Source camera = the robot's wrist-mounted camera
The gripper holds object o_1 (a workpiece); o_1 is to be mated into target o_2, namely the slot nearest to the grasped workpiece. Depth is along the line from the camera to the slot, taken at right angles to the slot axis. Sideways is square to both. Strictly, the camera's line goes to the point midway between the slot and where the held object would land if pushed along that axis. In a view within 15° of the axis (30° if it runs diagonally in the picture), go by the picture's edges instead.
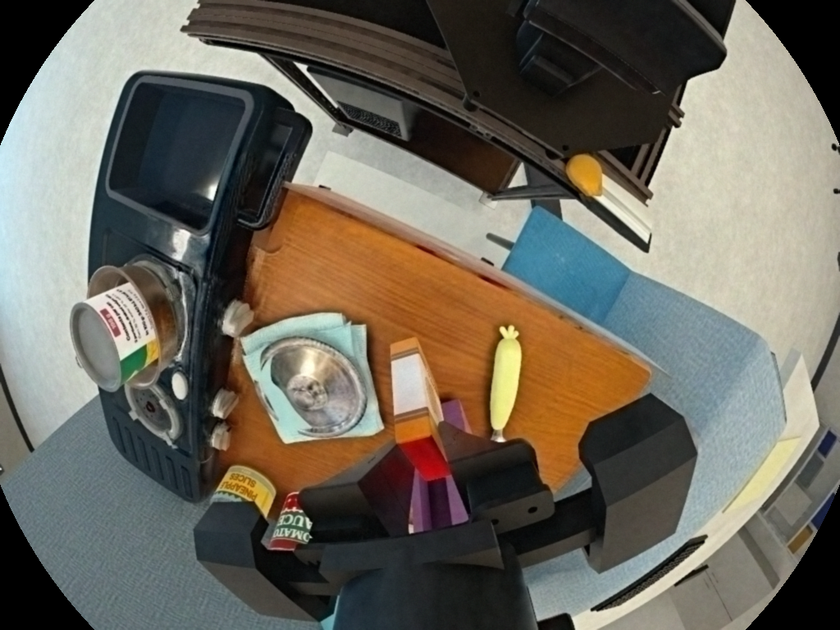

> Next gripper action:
Tilt the workpiece's back end 4° away from the viewer, pivoting on its leading end. Shift the workpiece 20.1 mm to the left and 20.6 mm toward the viewer. Then guide it straight in.
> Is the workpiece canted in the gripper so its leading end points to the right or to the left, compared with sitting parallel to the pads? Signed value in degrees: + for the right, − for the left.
0
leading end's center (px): (432, 429)
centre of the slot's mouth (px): (433, 489)
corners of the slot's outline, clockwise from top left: (416, 449), (440, 443), (453, 536), (423, 541)
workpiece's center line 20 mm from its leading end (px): (422, 412)
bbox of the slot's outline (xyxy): [416, 443, 453, 541]
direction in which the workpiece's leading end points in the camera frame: [0.30, 0.77, 0.57]
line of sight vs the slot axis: 30°
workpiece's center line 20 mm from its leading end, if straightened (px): (422, 410)
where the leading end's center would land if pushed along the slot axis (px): (445, 453)
